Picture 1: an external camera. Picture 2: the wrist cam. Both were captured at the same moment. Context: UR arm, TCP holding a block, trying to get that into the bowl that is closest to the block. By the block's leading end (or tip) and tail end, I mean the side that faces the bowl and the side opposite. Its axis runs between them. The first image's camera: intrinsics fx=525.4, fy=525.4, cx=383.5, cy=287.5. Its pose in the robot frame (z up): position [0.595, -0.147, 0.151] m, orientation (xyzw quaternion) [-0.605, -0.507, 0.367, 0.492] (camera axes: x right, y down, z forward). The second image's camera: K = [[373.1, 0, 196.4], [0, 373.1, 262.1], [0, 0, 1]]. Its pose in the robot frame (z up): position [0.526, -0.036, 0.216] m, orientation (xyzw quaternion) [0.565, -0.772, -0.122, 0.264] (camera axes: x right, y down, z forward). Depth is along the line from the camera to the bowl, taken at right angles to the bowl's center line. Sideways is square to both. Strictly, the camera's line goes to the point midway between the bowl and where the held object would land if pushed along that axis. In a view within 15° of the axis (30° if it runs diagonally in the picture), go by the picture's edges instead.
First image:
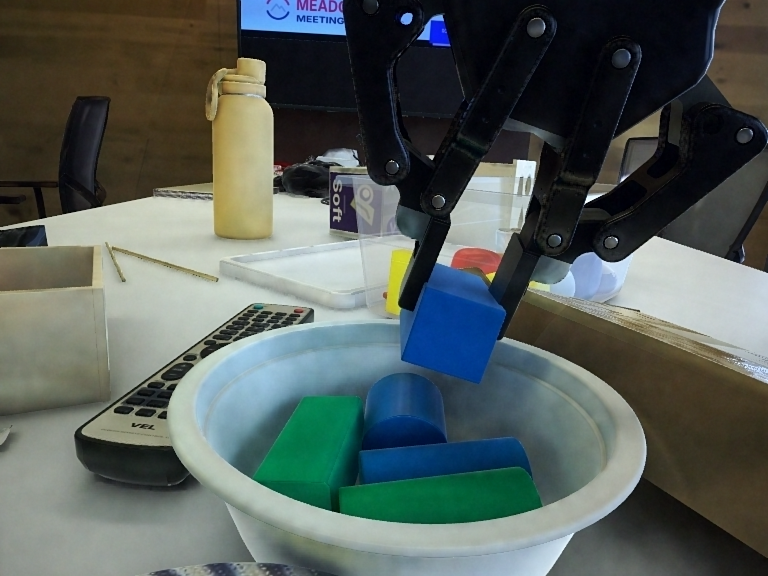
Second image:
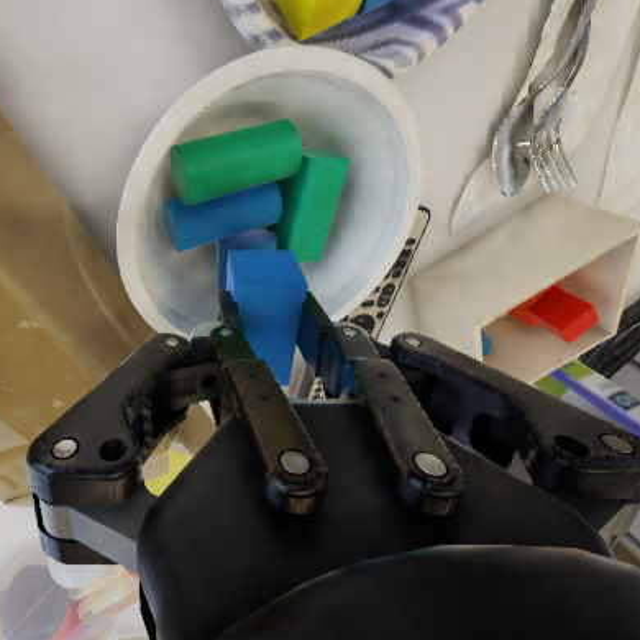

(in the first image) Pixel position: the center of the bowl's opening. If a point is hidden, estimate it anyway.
(405, 388)
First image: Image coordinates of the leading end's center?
(434, 345)
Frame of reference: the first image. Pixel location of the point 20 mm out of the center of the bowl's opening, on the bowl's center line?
(409, 335)
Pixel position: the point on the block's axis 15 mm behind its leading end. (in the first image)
(445, 312)
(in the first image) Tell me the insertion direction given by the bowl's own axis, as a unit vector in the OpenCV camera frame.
[-0.06, 0.97, 0.25]
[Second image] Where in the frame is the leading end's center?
(254, 301)
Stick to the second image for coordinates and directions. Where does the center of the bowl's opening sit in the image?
(280, 233)
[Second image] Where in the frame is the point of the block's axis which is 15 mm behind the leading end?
(259, 320)
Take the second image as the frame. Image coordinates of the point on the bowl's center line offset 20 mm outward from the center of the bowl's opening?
(301, 252)
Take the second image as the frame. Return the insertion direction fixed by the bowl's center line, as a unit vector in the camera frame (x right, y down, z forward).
[-0.27, -0.49, 0.83]
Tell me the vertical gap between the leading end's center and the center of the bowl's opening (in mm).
4.0
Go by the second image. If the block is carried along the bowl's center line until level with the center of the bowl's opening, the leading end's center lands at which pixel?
(251, 296)
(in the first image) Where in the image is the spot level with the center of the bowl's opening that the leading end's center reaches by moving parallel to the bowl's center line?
(433, 354)
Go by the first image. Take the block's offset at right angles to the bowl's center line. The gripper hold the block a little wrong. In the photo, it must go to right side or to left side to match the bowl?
Left side
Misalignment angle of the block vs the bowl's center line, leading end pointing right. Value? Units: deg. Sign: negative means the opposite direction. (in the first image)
-14
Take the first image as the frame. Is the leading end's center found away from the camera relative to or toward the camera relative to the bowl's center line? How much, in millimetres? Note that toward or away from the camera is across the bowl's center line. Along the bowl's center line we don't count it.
35.7 mm away
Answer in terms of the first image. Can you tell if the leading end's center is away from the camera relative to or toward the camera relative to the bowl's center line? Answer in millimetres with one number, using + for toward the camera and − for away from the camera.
-35.7
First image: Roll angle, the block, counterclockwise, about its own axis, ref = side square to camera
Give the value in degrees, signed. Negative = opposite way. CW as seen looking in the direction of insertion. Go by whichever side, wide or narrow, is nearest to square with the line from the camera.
10
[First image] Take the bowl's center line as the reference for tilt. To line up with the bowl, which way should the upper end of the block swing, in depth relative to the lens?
Toward the lens
